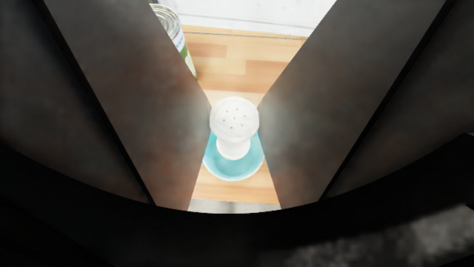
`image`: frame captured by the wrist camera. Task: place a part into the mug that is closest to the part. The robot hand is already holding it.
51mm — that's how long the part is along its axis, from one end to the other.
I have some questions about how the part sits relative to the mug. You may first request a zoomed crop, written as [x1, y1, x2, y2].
[180, 110, 290, 220]
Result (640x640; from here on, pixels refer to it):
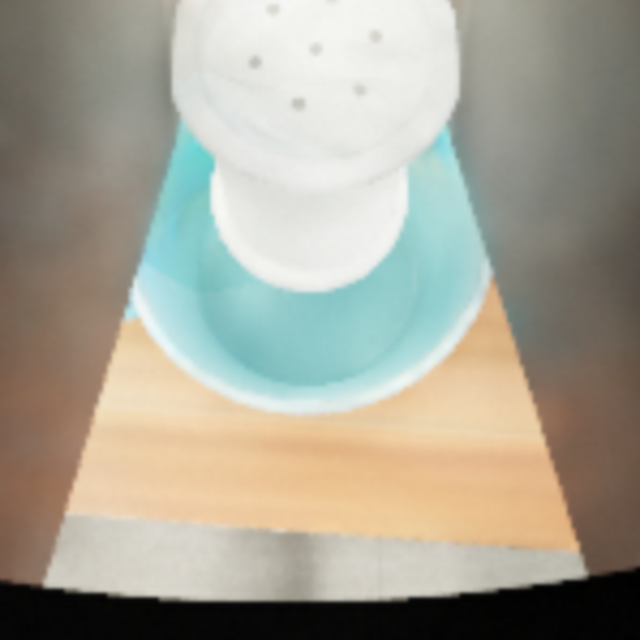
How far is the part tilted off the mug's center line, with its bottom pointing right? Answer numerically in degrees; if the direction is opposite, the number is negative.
-1
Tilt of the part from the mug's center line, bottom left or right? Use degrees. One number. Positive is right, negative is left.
-1
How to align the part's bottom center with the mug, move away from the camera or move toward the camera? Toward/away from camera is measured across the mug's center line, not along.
Toward
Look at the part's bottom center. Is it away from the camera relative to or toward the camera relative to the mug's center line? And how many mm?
Away, 2.3 mm
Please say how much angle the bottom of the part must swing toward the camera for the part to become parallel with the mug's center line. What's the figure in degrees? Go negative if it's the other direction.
1
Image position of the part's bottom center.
(309, 197)
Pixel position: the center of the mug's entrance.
(308, 215)
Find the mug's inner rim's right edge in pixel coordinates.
(485, 210)
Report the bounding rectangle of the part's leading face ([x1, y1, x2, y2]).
[213, 109, 404, 291]
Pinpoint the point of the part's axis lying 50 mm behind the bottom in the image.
(315, 50)
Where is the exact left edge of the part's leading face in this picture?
(213, 199)
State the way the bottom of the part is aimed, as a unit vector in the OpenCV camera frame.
[-0.03, 0.36, 0.93]
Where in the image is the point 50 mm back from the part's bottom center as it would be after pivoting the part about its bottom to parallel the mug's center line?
(305, 43)
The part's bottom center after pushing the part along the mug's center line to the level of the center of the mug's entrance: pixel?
(309, 201)
